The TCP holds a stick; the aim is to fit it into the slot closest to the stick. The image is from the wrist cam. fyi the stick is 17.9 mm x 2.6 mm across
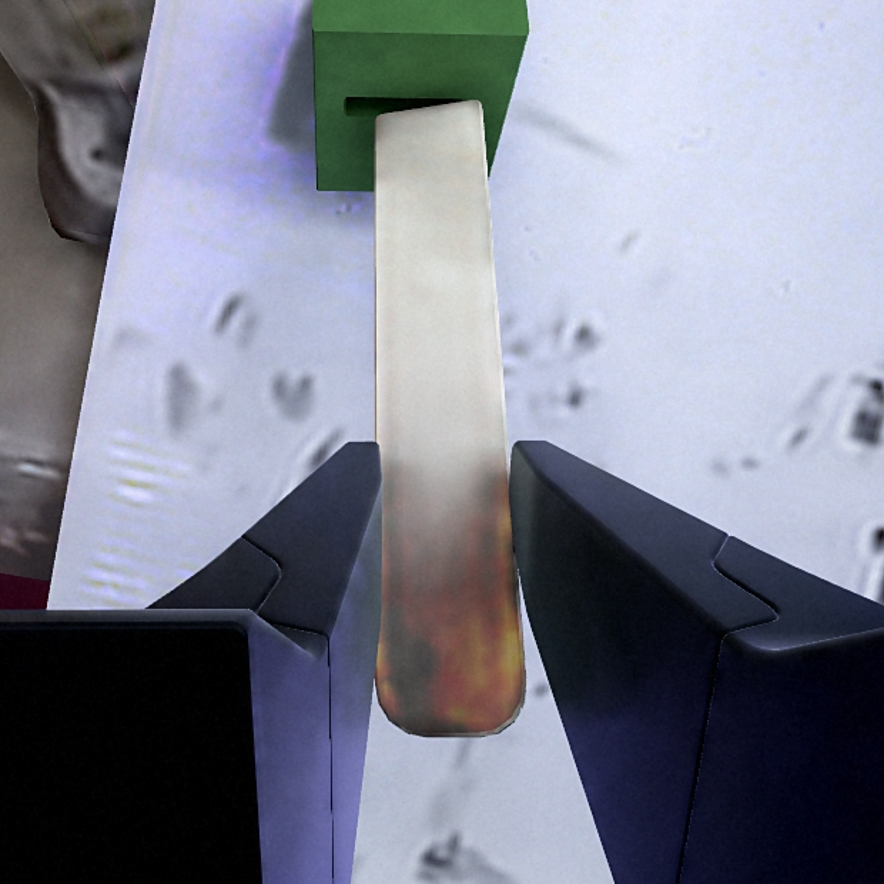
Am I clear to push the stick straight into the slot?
Not yet. Swing the stick's back end 3° further from the camera, pivoting on its leading end. Twist it 14° clockwise, as seen from its back end. Move the stick 4 mm to the left and 2 mm further from the camera. Then guide it straight in.
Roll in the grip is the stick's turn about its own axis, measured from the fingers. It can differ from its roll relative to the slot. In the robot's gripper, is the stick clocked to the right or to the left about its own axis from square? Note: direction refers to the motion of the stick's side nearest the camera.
Left
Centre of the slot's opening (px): (403, 107)
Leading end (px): (427, 110)
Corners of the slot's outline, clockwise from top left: (344, 96), (464, 99), (460, 118), (343, 116)
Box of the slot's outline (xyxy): [343, 96, 464, 118]
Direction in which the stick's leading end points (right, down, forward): [0.01, -0.89, 0.46]
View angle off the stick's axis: 47°
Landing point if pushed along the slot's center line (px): (427, 98)
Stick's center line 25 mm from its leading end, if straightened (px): (432, 238)
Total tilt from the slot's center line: 3°
